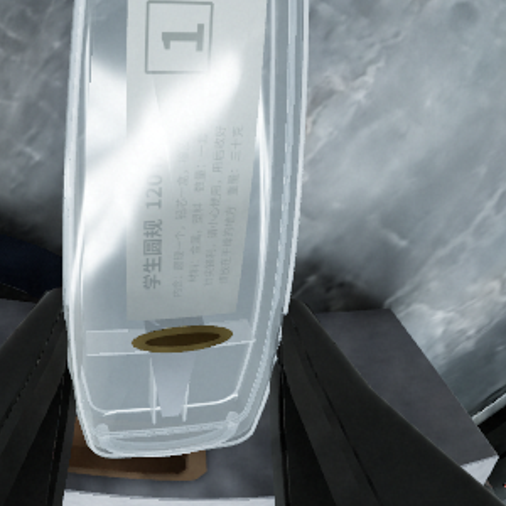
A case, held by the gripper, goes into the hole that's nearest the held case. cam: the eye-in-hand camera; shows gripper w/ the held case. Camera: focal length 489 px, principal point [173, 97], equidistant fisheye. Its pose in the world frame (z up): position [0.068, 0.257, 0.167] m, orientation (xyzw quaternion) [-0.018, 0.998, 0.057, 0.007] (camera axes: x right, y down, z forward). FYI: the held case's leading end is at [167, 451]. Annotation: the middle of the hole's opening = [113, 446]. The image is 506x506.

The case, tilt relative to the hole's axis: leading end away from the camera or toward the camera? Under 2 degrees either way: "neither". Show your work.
If it were straight, the case would be seen about 42° from end-on
It's seen about 33° from end-on
Its back end leans 42 - 33 = 9° toward the camera, so its leading end points away from the camera
Answer: away
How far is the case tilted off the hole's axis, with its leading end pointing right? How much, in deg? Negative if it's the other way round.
0
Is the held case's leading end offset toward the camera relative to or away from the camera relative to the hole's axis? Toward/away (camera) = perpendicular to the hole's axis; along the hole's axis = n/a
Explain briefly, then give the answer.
Leading end at [167, 451], hole at [113, 446]
Gap along the axis ≈ 0.5 mm
Pushed straight in, it lands at [167, 452]
Its miss has a component of 4.9 px toward the camera
Scale that way ≈ 2.61 px/mm
Offset = 4.9 / 2.61 = 1.9 mm
Answer: toward
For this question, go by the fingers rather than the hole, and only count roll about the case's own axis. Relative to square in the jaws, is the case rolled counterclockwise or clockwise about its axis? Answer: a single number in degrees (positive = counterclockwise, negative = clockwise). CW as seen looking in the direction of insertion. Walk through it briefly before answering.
Across its leading end, its midline runs from [128, 454] to [205, 446]
Square in the fingers, that would run from [128, 449] to [206, 452]
So it's rolled about 11° counterclockwise
Answer: +11
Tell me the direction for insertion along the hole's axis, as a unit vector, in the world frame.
[0.00, 1.00, 0.00]
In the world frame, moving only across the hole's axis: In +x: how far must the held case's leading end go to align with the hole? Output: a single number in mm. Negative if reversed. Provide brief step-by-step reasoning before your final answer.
Move right ≈ -14.2 mm, along [-1.00, 0.00, -0.07]
Move away from the camera ≈ 1.9 mm, along [0.07, 0.00, -1.00]
x: -14.2 × -1.0 + 1.9 × 0.07 = 14.3 mm
Answer: +14.3
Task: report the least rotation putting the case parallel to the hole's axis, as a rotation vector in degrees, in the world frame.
[9, 0, 0]
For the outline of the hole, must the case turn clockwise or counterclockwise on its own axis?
clockwise
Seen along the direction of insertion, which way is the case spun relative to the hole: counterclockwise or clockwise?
It's spun counterclockwise.
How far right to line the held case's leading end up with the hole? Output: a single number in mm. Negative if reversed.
-14.2
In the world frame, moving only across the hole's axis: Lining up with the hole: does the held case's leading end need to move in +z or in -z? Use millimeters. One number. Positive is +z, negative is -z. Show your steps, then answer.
Move right ≈ -14.2 mm, along [-1.00, 0.00, -0.07]
Move away from the camera ≈ 1.9 mm, along [0.07, 0.00, -1.00]
z: -14.2 × -0.07 + 1.9 × -1.0 = -0.9 mm
Answer: -0.9
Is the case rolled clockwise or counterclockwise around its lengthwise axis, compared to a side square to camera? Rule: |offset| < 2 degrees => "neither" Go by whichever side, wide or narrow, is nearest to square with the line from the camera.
counterclockwise
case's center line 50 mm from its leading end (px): [175, 316]
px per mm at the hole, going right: 3.8
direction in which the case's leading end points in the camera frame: [-0.04, 0.96, 0.27]
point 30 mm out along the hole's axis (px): [109, 363]
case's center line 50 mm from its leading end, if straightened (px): [174, 295]
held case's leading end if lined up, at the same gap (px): [113, 445]
